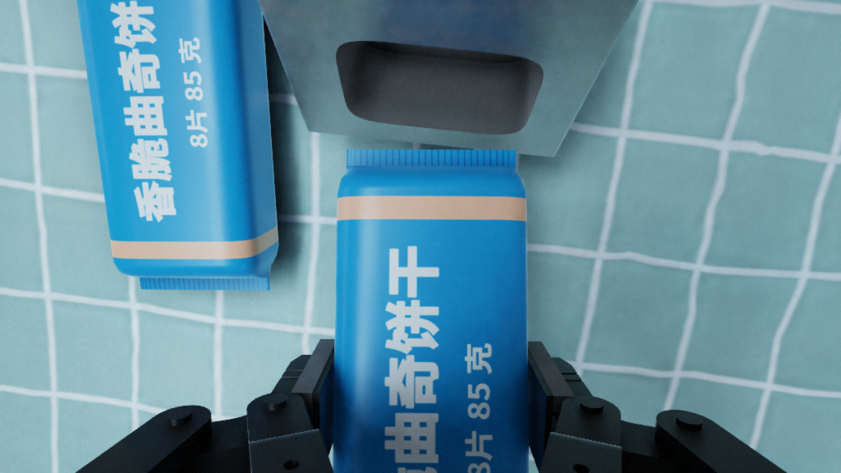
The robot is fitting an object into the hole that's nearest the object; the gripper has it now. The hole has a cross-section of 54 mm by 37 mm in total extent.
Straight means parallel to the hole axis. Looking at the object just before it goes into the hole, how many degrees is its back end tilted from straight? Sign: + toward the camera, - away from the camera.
-15.1°
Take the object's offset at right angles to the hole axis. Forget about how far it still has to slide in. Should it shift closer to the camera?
Yes
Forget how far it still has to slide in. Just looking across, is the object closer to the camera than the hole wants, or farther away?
farther away
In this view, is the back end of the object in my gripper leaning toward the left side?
No
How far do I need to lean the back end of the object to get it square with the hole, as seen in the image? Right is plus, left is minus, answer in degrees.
-6.7°
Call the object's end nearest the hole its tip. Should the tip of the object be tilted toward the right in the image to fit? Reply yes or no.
yes
